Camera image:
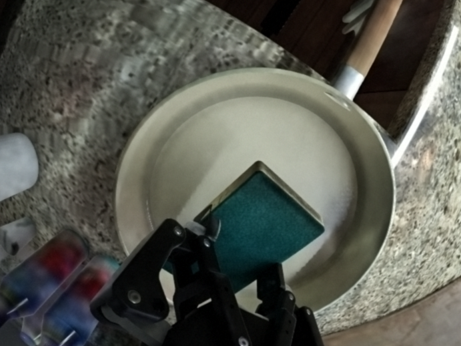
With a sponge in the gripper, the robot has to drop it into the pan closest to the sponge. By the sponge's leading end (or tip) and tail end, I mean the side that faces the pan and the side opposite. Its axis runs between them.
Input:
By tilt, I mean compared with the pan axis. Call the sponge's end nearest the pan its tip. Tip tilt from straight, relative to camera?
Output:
10.1° toward the camera.

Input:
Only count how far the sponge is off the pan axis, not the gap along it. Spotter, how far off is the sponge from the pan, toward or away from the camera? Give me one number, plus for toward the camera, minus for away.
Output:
+14 mm

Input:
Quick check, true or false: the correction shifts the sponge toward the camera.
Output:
False

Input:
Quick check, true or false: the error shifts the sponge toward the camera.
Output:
True

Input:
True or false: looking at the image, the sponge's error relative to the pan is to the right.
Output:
False

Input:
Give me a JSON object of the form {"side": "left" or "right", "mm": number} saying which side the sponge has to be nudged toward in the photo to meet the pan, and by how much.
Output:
{"side": "right", "mm": 15}
